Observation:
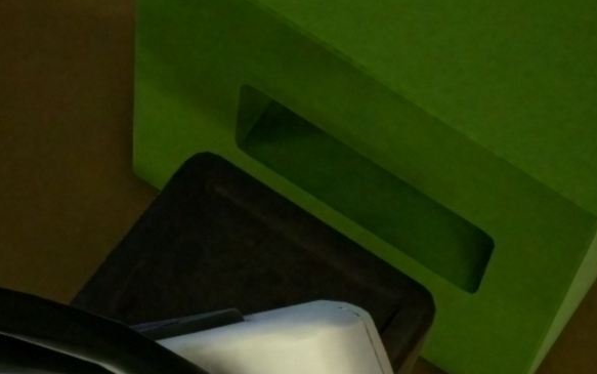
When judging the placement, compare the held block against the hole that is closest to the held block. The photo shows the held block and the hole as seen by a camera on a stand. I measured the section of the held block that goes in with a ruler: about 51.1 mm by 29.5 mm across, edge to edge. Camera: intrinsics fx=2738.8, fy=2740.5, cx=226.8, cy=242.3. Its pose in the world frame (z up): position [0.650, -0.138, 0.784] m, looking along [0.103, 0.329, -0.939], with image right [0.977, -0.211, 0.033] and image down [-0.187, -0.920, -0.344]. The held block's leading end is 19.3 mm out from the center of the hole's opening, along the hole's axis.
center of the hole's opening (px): (360, 190)
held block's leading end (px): (310, 256)
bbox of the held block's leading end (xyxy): [186, 141, 442, 366]
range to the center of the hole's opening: 49.3 cm
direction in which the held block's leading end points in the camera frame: [0.54, -0.69, 0.48]
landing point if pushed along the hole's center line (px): (369, 170)
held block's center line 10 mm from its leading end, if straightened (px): (278, 301)
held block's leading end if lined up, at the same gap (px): (302, 274)

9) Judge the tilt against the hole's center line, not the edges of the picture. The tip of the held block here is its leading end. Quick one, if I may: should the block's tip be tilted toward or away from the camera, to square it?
Toward

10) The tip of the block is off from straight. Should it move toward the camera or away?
toward

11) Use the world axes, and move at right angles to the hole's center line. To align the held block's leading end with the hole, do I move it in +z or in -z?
-z

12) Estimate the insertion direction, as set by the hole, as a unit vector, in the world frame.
[0.72, 0.70, 0.00]

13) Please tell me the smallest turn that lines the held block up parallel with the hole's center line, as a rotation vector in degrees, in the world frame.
[8, -8, 1]

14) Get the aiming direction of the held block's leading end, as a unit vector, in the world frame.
[0.71, 0.68, -0.19]

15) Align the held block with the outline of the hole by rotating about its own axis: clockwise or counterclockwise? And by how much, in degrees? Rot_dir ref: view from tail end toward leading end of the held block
0°

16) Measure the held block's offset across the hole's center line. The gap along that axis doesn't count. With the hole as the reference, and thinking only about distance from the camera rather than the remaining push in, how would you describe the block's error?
Closer to the camera than the target

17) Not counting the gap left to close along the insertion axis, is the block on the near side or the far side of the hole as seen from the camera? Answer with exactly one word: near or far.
near
